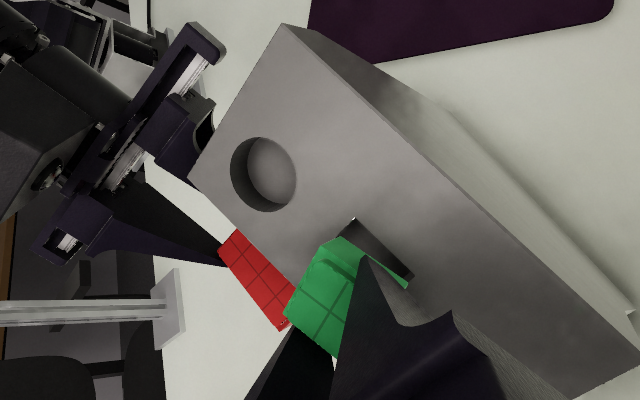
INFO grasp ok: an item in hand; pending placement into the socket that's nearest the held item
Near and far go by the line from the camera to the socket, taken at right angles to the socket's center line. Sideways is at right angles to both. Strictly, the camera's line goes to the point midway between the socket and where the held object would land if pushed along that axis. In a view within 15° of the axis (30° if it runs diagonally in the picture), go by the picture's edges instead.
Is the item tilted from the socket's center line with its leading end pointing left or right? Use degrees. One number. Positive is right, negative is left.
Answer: 5.9
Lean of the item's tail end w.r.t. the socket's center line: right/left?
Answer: Left
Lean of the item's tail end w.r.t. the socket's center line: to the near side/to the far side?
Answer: Near side
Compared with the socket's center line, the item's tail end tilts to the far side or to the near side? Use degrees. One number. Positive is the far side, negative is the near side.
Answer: -8.3
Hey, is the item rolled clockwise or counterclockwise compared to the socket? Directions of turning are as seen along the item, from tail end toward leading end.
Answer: Counterclockwise
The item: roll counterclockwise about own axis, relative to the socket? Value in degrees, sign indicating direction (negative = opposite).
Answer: 13.7
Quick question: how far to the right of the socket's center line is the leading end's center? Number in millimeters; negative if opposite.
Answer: 3
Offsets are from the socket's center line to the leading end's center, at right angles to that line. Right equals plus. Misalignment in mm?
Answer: 3 mm
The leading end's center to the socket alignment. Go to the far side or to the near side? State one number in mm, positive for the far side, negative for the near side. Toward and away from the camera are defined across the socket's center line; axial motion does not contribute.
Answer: 0
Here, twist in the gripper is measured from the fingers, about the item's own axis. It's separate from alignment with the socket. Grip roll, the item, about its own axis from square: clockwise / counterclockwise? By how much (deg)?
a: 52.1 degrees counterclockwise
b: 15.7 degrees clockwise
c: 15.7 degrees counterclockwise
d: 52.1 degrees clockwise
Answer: c
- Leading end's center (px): [353, 290]
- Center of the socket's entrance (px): [358, 270]
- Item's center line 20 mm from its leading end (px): [334, 307]
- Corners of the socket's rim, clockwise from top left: [354, 216], [415, 275], [362, 321], [307, 266]
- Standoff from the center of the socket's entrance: 14 mm
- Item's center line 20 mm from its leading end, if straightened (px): [335, 317]
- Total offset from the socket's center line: 3 mm
